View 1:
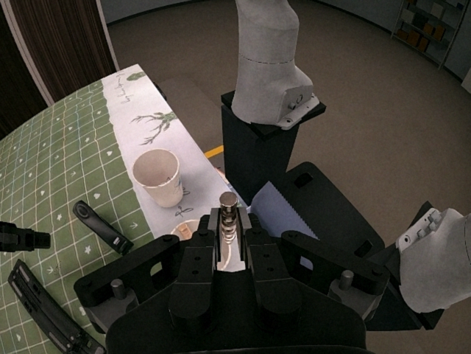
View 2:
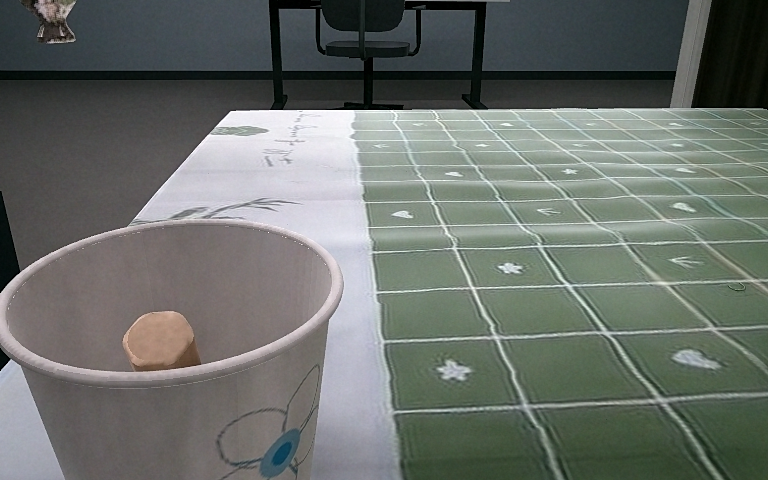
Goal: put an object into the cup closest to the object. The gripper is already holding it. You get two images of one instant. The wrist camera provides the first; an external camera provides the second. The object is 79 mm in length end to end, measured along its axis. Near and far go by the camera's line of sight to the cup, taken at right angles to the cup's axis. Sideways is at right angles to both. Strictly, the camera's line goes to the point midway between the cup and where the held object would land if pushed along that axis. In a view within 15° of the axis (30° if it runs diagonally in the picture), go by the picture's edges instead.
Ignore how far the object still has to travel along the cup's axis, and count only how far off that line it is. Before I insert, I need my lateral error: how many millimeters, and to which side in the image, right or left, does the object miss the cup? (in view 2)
18 mm, left
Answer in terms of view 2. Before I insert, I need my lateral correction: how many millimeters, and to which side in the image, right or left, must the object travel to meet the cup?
18 mm, right
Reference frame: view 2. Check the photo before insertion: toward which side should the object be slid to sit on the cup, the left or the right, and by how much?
The right, 18 mm
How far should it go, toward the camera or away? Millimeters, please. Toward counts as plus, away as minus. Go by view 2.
+33 mm
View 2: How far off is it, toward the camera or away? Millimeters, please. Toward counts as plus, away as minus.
-33 mm
